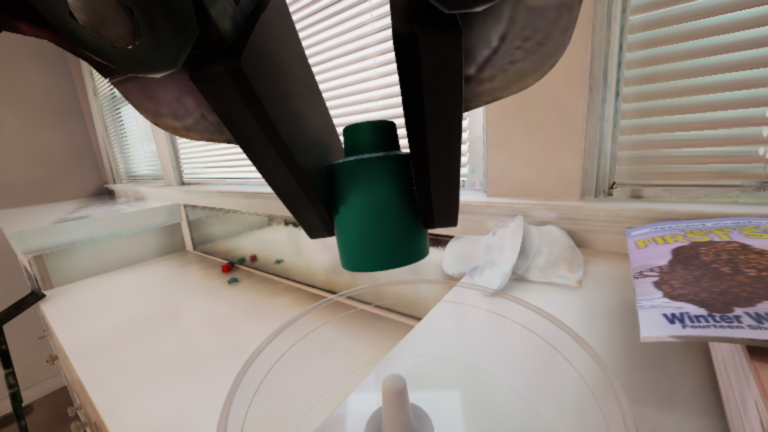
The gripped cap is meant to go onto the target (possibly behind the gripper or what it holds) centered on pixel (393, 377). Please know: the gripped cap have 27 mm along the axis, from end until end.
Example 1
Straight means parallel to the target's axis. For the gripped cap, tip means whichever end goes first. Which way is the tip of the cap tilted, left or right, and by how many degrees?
Right, 2 degrees

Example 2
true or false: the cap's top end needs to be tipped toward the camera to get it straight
true

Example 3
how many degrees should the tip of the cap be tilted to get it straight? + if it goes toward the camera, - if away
-7°

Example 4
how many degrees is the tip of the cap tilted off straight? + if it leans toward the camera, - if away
+7°

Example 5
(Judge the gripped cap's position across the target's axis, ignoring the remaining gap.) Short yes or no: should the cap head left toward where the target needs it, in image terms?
Yes

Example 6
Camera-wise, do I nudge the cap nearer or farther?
farther
